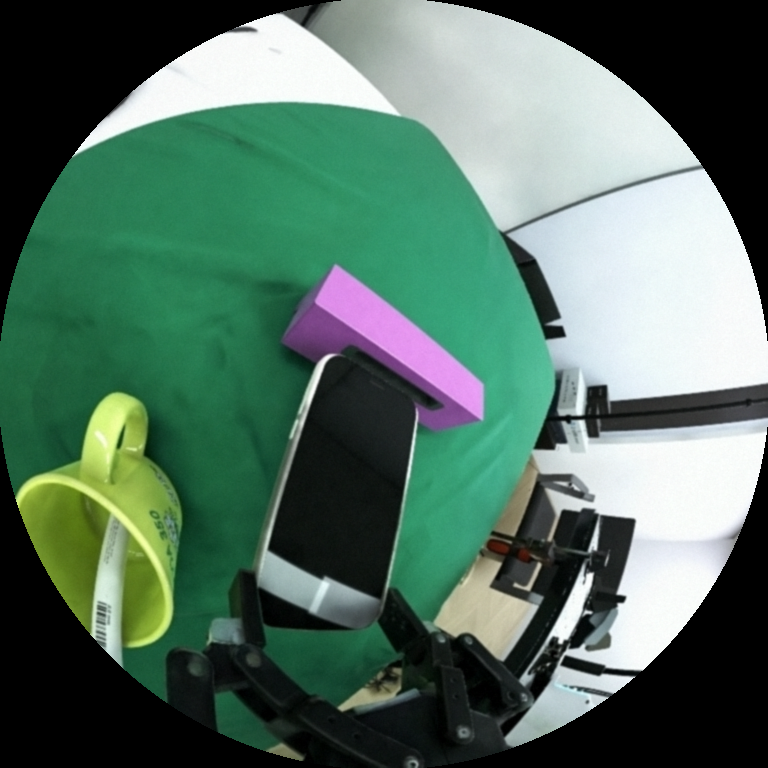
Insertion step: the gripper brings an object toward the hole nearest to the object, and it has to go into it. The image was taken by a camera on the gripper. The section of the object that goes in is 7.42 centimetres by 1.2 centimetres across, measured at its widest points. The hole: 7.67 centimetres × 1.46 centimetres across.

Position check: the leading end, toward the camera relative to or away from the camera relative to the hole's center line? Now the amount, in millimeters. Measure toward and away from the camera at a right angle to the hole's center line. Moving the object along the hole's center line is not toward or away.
Toward, 15.2 mm
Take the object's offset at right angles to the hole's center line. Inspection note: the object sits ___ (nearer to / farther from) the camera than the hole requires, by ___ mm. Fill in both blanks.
Nearer to, 15.2 mm
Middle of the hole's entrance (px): [397, 382]
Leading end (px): [374, 378]
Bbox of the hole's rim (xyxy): [350, 351, 436, 406]
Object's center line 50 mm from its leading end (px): [355, 454]
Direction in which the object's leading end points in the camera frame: [0.19, -0.84, 0.52]
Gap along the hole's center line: 9.8 mm
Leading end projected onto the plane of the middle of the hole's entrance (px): [377, 365]
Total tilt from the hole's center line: 0°
